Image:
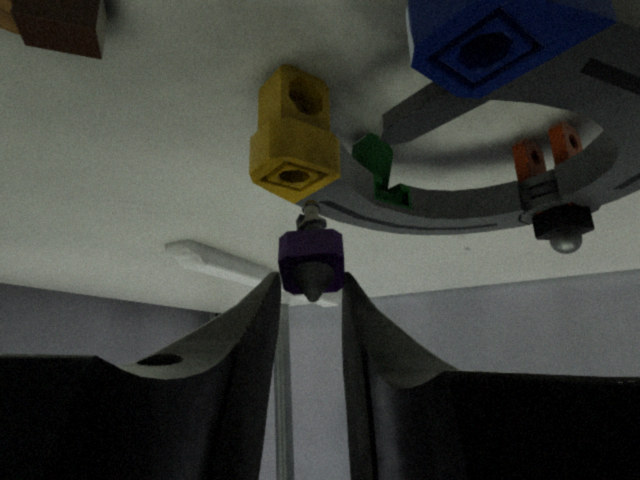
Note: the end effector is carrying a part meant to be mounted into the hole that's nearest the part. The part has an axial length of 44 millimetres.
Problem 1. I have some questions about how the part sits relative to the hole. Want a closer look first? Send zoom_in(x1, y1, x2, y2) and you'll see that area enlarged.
zoom_in(240, 140, 410, 310)
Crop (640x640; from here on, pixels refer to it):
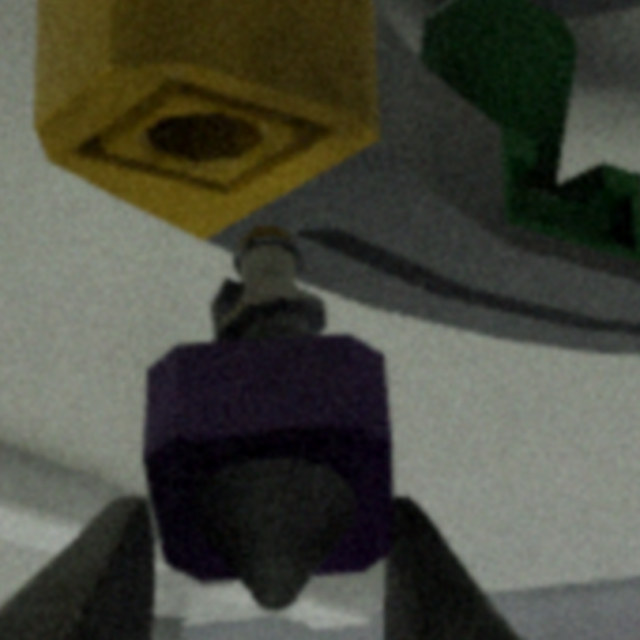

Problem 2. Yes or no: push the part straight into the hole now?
No. Tilt the part's rear end 25° away from the camera, pivoting on its leading end. Move the part 6.3 mm left. Then slide it straight in.
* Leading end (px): [267, 243]
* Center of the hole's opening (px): [204, 142]
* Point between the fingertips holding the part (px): [279, 483]
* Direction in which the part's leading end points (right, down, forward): [-0.03, -0.74, 0.67]
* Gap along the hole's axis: 11.5 mm
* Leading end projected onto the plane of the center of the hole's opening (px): [265, 140]
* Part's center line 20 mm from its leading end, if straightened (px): [270, 432]
